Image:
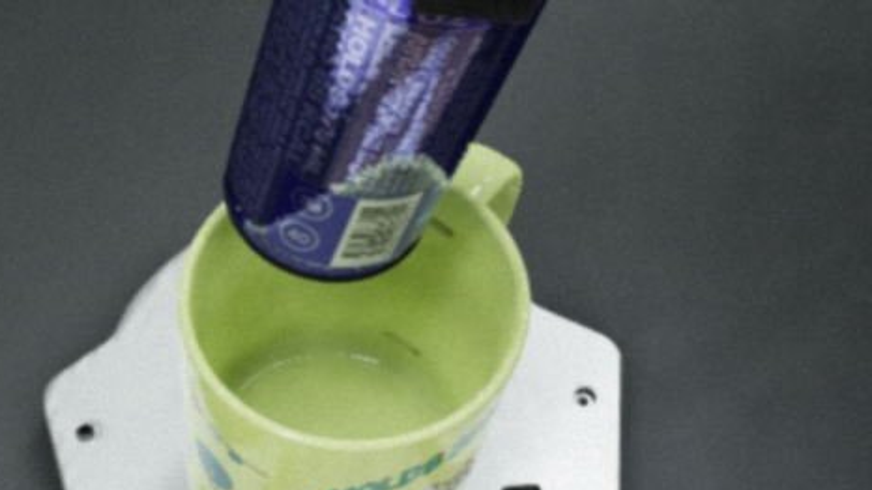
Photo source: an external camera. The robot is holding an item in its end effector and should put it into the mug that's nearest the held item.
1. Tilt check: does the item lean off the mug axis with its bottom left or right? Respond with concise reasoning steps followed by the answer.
Bottom at [325, 195]
50 mm back along its center line: [380, 57]
If it were straight, that would be at [341, 56]
The difference has a component of 39.1 px right
At about 4.67 px/mm, that's 39.1 / 4.67 = 8.4 mm
Its upper end leans asin(8.4 / 50) = 10° that way, so its bottom points left
Answer: left

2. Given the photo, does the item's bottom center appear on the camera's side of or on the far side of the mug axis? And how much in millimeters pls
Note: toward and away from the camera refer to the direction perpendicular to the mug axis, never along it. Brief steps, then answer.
Bottom at [325, 195], mug at [351, 294]
Gap along the axis ≈ 6.2 mm
Pushed straight in, it lands at [323, 210]
Its miss has a component of 81.1 px away from the camera
Scale that way ≈ 3.38 px/mm
Offset = 81.1 / 3.38 = 24.0 mm
Answer: 24.0 mm to the far side

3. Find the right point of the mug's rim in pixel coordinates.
[520, 311]
